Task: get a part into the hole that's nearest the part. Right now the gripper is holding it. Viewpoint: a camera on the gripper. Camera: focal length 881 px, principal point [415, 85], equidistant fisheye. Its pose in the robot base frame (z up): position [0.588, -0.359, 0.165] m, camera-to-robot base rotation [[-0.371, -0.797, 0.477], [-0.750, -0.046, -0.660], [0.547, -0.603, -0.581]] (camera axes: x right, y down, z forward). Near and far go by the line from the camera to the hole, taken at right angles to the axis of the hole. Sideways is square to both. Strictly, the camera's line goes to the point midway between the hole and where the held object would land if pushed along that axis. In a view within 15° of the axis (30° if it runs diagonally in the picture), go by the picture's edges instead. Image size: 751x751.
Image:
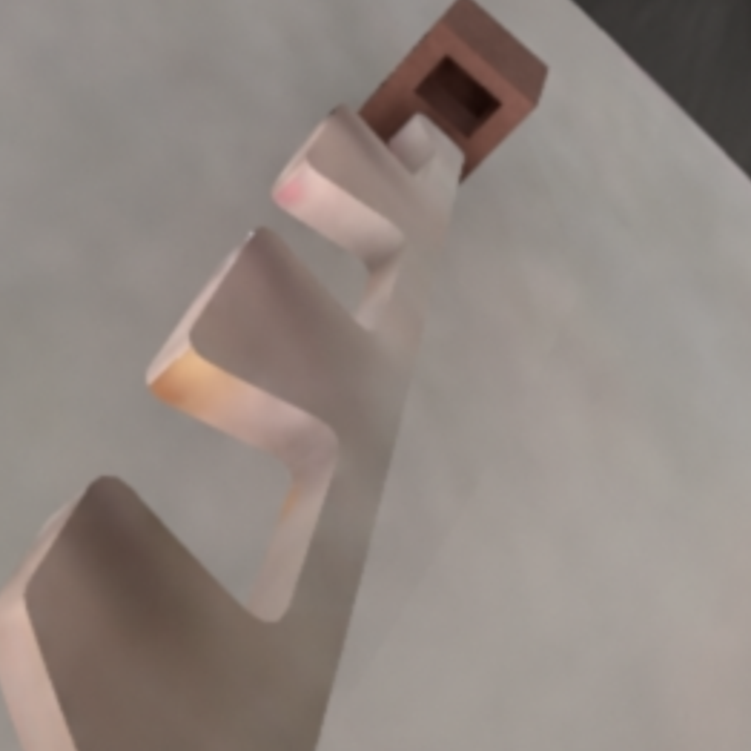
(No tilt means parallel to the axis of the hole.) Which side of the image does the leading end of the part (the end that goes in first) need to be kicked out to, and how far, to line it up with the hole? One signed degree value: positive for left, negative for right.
-5°
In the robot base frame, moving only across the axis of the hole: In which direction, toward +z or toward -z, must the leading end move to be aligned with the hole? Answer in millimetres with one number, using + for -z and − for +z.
-9.4
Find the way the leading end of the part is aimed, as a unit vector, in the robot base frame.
[0.65, -0.71, -0.28]
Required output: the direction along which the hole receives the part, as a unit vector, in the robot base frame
[0.60, -0.77, -0.23]
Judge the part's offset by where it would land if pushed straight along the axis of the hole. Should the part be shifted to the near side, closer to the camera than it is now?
Yes
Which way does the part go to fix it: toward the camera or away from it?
Toward the camera, 9.8 mm.
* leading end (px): [427, 145]
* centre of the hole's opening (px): [457, 97]
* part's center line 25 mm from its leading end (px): [409, 198]
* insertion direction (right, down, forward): [0.23, -0.30, 0.92]
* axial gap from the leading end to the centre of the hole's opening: 6.5 mm
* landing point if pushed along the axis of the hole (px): [434, 134]
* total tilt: 5°
